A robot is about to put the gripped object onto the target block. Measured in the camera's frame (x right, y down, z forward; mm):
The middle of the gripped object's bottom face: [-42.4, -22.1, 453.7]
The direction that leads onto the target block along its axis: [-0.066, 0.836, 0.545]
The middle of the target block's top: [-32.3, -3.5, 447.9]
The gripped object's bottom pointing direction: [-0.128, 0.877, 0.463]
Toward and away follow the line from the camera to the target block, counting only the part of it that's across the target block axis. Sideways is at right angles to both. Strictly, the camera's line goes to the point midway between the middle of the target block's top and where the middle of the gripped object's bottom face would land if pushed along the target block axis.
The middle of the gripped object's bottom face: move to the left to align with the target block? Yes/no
no

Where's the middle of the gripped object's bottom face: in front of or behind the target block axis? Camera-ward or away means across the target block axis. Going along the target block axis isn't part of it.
behind

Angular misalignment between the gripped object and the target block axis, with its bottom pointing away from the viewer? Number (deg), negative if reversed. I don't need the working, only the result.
-5

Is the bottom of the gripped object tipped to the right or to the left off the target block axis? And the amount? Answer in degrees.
left, 4°
